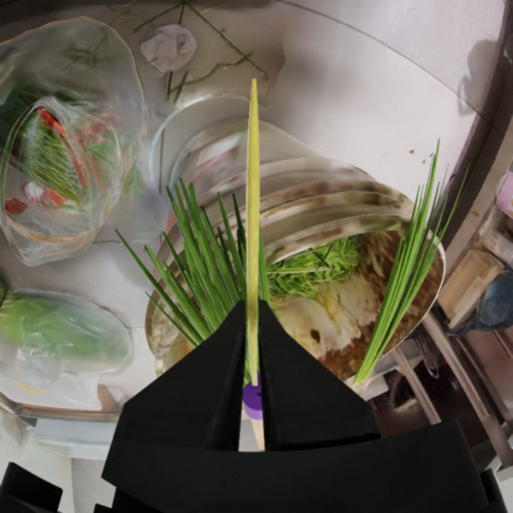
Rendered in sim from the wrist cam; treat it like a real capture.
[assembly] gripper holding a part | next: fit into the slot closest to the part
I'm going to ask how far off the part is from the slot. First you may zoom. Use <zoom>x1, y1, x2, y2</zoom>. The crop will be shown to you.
<zoom>190, 340, 290, 440</zoom>
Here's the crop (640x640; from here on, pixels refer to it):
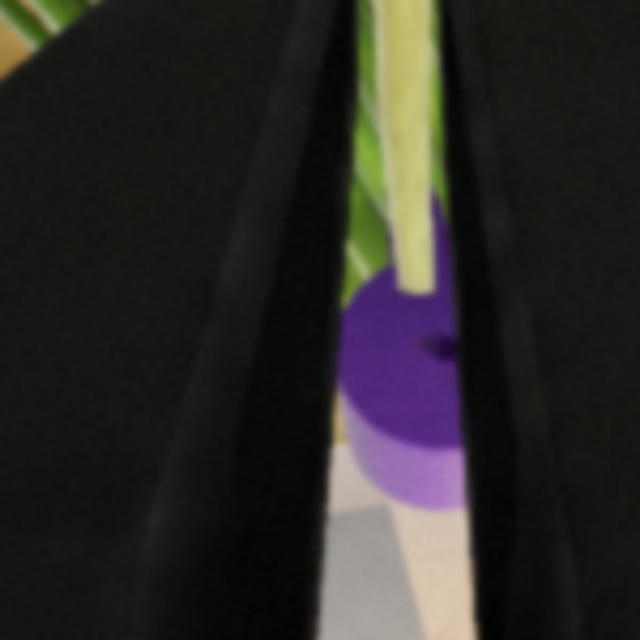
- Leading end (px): (416, 292)
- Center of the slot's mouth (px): (443, 348)
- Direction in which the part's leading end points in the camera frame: [0.00, 0.76, 0.65]
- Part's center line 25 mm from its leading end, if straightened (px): (414, 207)
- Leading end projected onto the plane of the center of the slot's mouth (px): (417, 307)
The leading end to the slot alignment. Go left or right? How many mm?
3.0 mm right
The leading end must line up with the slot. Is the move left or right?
Right
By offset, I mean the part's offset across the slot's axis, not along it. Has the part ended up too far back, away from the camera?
Yes
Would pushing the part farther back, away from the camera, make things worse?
Yes
